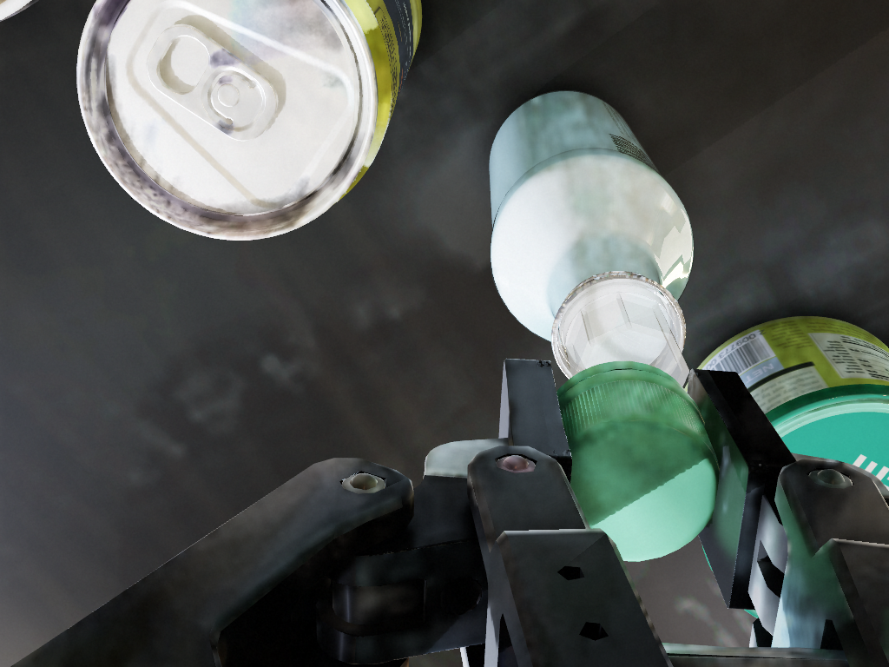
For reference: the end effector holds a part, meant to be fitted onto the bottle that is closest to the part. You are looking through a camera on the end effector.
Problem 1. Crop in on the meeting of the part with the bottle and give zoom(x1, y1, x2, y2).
zoom(450, 240, 740, 530)
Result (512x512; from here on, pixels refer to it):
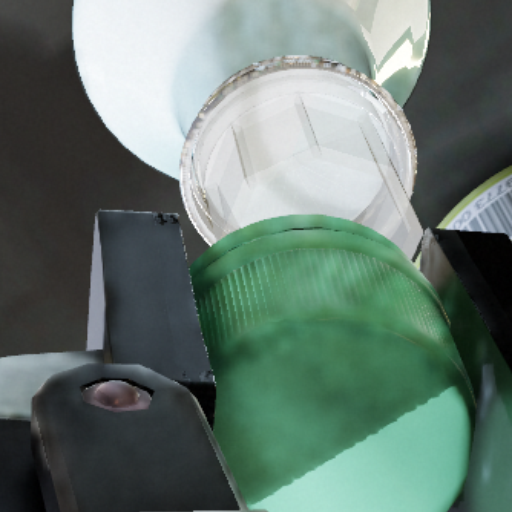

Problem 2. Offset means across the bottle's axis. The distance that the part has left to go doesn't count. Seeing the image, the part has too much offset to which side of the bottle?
The left

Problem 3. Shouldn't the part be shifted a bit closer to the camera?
No

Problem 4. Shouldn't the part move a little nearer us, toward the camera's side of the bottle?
No
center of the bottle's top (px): [320, 239]
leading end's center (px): [297, 336]
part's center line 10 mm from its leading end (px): [313, 392]
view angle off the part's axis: 30°
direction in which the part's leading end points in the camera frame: [0.02, -0.40, 0.92]

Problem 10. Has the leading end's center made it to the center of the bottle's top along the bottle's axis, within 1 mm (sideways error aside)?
no
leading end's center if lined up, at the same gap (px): [353, 344]
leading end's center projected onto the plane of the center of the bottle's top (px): [270, 232]
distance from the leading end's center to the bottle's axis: 5.2 mm
